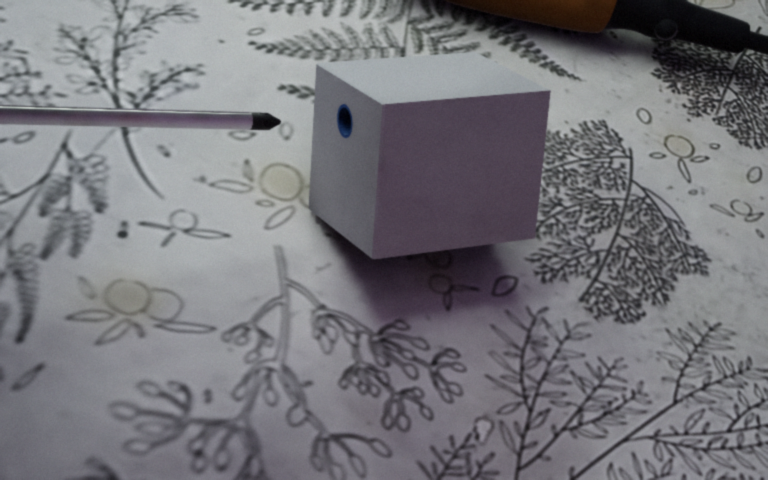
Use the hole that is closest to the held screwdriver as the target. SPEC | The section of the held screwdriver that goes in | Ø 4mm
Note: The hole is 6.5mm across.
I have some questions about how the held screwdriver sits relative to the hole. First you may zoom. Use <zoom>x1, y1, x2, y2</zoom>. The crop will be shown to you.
<zoom>140, 0, 390, 250</zoom>
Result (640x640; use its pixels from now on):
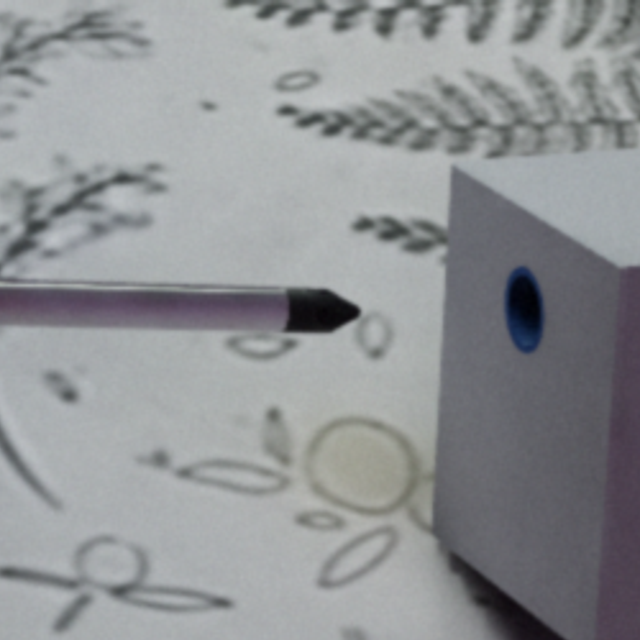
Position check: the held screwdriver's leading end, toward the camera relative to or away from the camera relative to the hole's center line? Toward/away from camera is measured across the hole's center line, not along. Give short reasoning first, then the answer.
Leading end at (358, 311), hole at (524, 310)
Gap along the axis ≈ 18.5 mm
Pushed straight in, it lands at (546, 295)
Its miss has a component of 23.6 px toward the camera
Scale that way ≈ 4.9 px/mm
Offset = 23.6 / 4.9 = 4.8 mm
=> Toward
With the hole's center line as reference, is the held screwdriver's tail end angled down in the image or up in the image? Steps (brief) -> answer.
Leading end at (358, 311)
30 mm back along its center line: (42, 303)
If it were straight, that would be at (33, 339)
The difference has a component of 34.9 px up in the image
At about 11.94 px/mm, that's 34.9 / 11.94 = 2.9 mm
Its tail end leans asin(2.9 / 30) = 6° that way, so its leading end points down in the image
=> Up
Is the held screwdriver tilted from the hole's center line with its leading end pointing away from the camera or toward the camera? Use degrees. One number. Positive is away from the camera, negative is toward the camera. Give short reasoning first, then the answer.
If it were straight, the held screwdriver would be seen about 66° from end-on
It's seen about 62° from end-on
Its tail end leans 66 - 62 = 4° toward the camera, so its leading end points away from the camera
=> 4
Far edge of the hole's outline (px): (508, 311)
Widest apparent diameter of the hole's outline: 71 px
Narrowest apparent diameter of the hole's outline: 31 px
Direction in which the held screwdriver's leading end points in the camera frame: [0.85, -0.01, 0.53]
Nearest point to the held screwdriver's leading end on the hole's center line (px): (337, 326)
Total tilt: 7°
